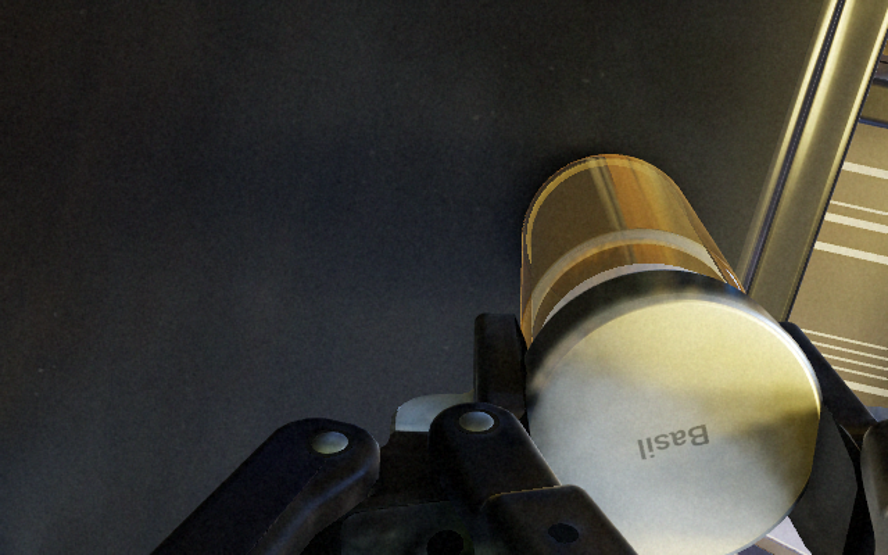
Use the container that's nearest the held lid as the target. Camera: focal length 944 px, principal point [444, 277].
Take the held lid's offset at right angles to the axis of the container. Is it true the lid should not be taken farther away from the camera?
No

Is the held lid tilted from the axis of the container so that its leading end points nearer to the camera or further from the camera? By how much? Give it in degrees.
0 degrees

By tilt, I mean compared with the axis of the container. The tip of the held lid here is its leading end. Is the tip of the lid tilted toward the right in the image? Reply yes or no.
no

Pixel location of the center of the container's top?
[637, 344]

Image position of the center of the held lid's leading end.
[654, 403]

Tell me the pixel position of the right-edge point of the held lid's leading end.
[793, 362]

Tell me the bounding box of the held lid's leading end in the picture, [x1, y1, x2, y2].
[513, 268, 795, 526]

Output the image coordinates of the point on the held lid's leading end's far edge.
[687, 521]

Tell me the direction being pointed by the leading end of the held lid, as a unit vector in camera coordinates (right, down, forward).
[0.00, -0.29, 0.96]

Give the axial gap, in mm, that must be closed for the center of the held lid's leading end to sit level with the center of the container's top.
28.3 mm

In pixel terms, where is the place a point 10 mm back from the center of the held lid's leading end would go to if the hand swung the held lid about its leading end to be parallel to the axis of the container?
[662, 433]

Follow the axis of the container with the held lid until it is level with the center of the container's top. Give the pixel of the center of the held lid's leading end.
[634, 335]
